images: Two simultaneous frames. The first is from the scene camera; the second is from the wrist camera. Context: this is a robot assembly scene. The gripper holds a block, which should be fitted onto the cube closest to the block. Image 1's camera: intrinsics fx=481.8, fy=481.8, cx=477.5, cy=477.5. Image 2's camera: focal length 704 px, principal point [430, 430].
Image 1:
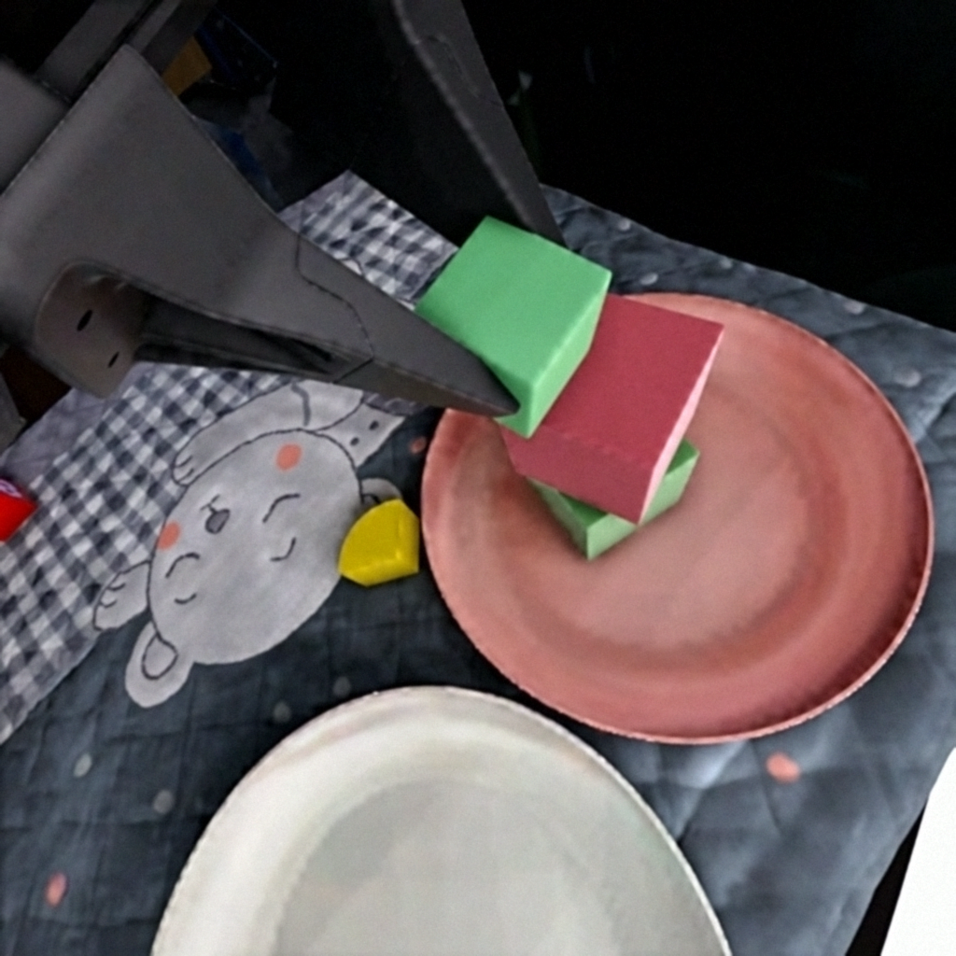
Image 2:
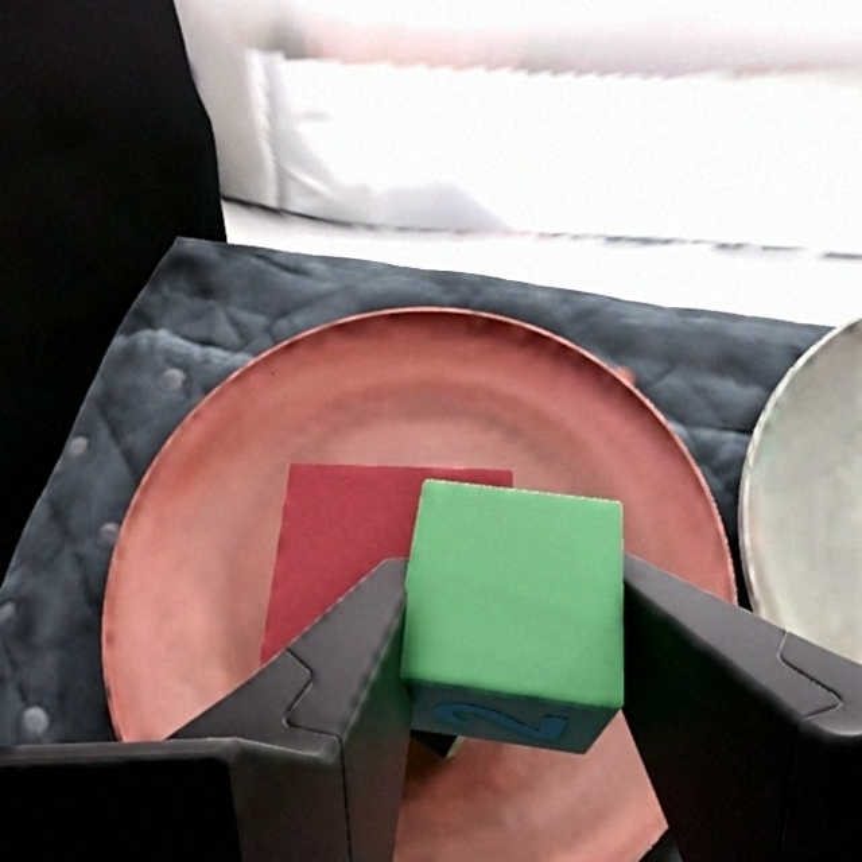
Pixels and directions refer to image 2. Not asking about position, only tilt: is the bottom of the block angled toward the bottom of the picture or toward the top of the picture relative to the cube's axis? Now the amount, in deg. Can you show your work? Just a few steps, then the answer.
Bottom at [501, 650]
20 mm back along its center line: [509, 605]
If it were straight, that would be at [502, 634]
The difference has a component of 28.9 px toward the top of the picture
At about 7.22 px/mm, that's 28.9 / 7.22 = 4.0 mm
Its back end leans asin(4.0 / 20) = 12° that way, so its bottom points toward the bottom of the picture
Answer: 12 deg down

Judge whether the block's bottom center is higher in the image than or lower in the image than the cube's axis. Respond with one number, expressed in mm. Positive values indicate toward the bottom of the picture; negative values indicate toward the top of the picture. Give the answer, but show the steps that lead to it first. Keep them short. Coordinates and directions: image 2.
Bottom at [501, 650], cube at [389, 577]
Gap along the axis ≈ 20.8 mm
Pushed straight on, it lands at [500, 663]
Its miss has a component of 86.6 px toward the bottom of the picture
Scale that way ≈ 5.13 px/mm
Offset = 86.6 / 5.13 = 16.9 mm
Answer: 16.9

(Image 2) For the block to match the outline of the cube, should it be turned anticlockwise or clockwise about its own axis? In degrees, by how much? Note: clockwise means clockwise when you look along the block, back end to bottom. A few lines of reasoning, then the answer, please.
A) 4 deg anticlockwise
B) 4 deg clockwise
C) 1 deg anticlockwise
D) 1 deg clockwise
Across its bottom, its midline runs from [415, 638] to [588, 662]
Matched to the cube, that would run from [415, 644] to [588, 656]
So it's rolled about 4° clockwise
Answer: A

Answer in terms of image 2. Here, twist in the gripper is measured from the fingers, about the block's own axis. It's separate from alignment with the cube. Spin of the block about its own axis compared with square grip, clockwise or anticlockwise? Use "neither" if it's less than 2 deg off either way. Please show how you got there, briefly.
Across its bottom, its midline runs from [415, 638] to [588, 662]
Square in the fingers, that would run from [414, 653] to [587, 647]
So it's rolled about 10° clockwise
Answer: clockwise

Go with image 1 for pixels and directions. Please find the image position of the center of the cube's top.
[605, 364]

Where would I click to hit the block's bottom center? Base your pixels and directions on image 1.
[510, 365]

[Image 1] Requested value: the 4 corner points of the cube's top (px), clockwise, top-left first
[566, 280], [727, 322], [655, 468], [489, 403]

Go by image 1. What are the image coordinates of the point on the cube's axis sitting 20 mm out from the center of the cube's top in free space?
[607, 315]

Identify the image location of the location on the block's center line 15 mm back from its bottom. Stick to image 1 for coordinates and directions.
[510, 332]

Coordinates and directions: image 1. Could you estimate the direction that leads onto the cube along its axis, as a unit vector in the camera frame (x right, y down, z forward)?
[0.21, 0.40, 0.89]

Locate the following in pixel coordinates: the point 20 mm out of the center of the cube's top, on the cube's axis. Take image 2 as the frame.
[374, 554]

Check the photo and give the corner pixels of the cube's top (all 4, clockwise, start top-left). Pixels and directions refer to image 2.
[288, 460], [514, 467], [509, 717], [251, 699]

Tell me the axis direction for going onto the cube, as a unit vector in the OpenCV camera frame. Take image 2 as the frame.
[0.08, 0.40, 0.91]

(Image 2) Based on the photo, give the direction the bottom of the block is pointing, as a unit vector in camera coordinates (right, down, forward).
[0.02, 0.58, 0.82]

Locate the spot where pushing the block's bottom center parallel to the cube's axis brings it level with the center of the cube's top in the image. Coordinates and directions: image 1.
[521, 409]

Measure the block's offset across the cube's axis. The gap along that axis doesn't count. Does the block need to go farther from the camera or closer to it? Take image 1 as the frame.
Farther from the camera, by 11.7 mm.

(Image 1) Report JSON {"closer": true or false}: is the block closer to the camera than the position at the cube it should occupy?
{"closer": true}
